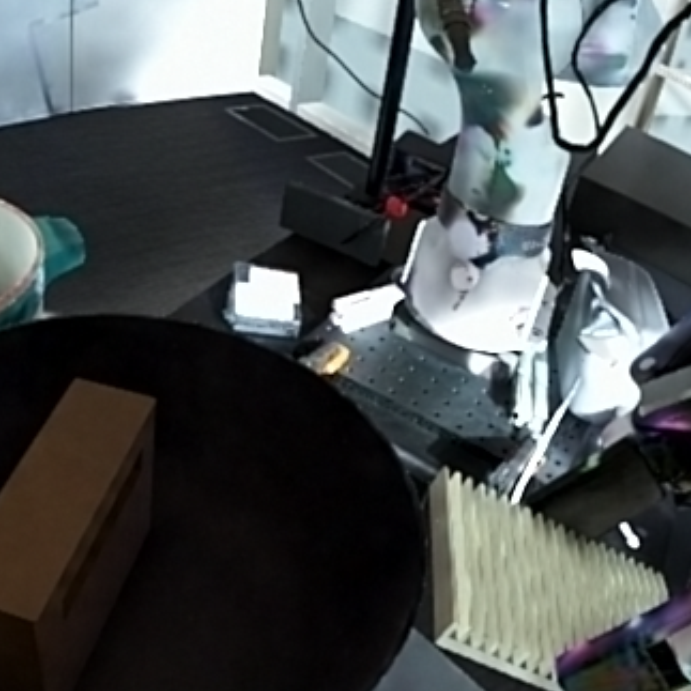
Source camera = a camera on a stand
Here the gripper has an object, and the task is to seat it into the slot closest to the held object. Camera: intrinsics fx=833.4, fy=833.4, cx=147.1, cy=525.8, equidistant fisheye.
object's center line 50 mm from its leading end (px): (600, 618)
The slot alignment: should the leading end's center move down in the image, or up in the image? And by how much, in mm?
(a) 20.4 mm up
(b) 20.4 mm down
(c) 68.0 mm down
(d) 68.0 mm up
b
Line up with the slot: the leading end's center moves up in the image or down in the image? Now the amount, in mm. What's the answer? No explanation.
down, 20.4 mm
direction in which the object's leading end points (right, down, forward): [-0.92, -0.38, -0.03]
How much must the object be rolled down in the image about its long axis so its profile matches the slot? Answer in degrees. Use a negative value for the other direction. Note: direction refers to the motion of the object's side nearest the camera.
10
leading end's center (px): (441, 545)
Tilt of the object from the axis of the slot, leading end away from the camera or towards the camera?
towards
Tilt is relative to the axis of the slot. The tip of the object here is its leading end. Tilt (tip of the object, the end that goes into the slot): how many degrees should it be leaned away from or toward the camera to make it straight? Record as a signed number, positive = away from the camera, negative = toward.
13°
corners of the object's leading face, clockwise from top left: (444, 465), (454, 620), (435, 643), (429, 486)
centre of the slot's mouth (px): (105, 530)
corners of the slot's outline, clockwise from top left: (142, 447), (141, 471), (64, 622), (61, 600)
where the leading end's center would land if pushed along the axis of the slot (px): (102, 448)
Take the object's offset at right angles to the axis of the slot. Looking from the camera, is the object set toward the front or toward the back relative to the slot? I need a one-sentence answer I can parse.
It is set toward the front.
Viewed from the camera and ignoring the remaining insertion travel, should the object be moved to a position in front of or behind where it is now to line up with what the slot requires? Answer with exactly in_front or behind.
behind
